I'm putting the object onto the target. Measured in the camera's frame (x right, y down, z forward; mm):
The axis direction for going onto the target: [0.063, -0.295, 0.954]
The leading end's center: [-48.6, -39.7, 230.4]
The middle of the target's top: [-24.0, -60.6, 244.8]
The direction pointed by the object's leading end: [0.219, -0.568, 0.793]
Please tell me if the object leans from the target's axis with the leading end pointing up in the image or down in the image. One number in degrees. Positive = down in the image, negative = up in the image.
-18

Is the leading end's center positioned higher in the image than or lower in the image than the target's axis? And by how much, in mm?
lower, 15.7 mm

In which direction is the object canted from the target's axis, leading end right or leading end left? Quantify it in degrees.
right, 9°

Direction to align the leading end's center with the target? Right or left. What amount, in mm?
right, 23.3 mm
